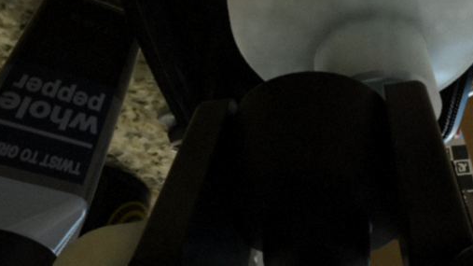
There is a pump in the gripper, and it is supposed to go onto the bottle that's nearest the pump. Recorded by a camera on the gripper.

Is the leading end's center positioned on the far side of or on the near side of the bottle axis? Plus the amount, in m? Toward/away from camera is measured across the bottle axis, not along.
Near side, 0.007 m
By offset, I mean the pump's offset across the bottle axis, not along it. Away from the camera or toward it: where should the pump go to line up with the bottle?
Away from it
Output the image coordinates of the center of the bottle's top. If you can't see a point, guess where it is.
(378, 114)
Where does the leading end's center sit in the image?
(311, 125)
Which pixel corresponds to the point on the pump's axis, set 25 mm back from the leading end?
(315, 260)
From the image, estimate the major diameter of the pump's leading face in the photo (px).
158 px
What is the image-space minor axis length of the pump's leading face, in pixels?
101 px
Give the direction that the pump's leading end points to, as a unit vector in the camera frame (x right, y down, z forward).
[0.03, -0.73, 0.69]
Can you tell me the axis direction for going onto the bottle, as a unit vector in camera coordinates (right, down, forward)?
[0.02, -0.74, 0.67]
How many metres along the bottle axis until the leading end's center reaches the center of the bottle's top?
0.007 m
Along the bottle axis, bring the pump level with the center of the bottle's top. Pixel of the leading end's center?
(311, 95)
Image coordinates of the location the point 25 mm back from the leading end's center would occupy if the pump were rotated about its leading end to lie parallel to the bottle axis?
(315, 261)
